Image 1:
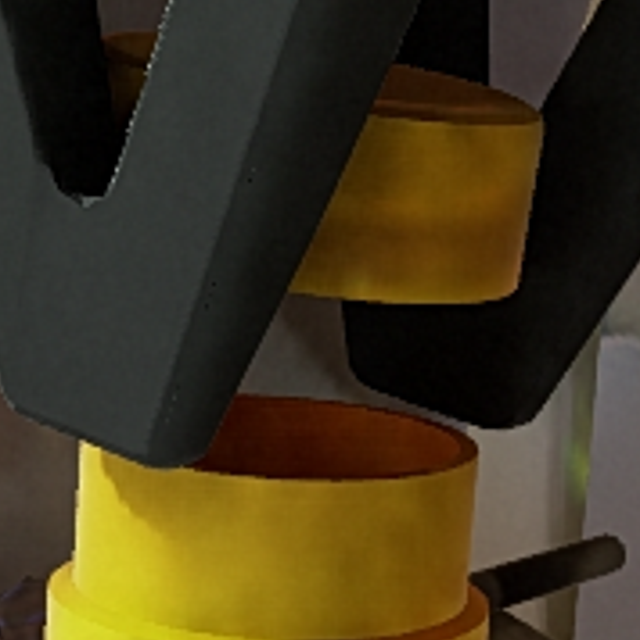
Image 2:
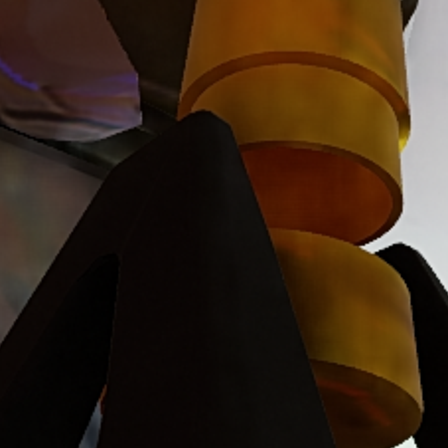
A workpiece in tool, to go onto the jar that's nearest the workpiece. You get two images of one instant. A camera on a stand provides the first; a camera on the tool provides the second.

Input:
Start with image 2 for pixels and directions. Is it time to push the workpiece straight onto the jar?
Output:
No. Tilt the workpiece's tail end 5° further from the camera, pivoting on its leading end. Move the workpiece 2.1 mm to the right. Then slide it straight on.
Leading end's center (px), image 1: [291, 247]
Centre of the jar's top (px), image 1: [282, 435]
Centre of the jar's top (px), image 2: [289, 206]
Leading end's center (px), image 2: [264, 308]
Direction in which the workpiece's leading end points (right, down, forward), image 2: [0.02, -0.73, 0.68]
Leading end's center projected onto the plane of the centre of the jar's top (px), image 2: [270, 206]
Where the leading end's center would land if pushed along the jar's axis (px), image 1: [278, 427]
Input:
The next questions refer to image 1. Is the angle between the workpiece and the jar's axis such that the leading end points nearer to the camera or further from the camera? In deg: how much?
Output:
Further, 2°
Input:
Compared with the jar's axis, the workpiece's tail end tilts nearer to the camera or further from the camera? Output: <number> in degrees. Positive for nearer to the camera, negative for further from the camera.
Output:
2
